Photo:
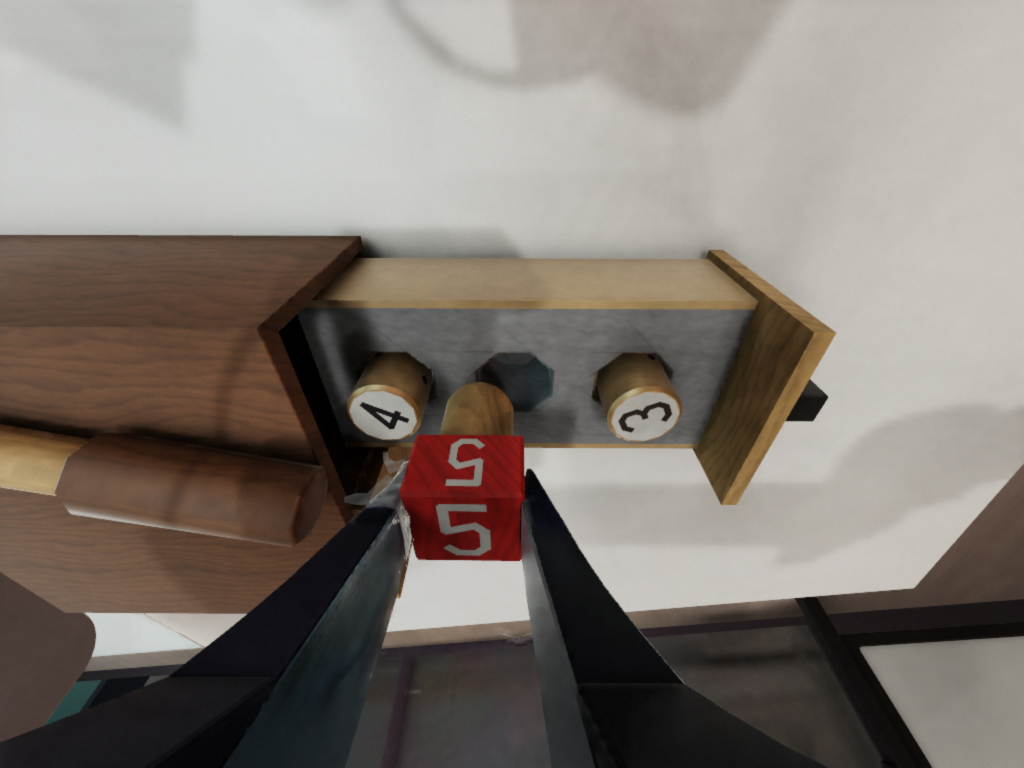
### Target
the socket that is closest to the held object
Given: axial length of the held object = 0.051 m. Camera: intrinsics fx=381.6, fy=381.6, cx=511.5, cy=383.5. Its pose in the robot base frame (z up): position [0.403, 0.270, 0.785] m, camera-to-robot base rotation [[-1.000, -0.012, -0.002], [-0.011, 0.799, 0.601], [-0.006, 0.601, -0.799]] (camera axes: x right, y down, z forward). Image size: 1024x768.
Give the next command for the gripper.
Move the held object 12 mm right and 4 mm toward the camera. Then slide it straight in.
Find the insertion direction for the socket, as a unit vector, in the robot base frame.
[0.00, 0.00, -1.00]
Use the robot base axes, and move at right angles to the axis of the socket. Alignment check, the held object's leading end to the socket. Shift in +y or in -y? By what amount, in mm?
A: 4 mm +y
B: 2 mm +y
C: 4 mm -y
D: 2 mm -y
C
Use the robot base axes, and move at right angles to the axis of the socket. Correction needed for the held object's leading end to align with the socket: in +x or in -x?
-x
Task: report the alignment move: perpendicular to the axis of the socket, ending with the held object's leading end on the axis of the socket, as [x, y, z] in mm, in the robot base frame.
[-12.3, -3.8, 0.0]
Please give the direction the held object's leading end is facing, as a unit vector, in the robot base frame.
[-0.01, 0.01, -1.00]
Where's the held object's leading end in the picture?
(480, 405)
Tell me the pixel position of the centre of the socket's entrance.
(514, 384)
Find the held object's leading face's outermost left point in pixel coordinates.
(450, 403)
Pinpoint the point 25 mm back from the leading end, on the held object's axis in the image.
(474, 456)
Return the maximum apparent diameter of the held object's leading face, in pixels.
61
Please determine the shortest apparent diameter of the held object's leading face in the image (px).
46
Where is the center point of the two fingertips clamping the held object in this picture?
(469, 486)
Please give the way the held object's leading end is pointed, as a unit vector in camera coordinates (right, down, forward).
[0.01, -0.59, 0.80]
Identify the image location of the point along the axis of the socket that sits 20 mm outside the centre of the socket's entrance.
(514, 421)
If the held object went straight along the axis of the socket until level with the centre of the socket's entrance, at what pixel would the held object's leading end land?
(482, 392)
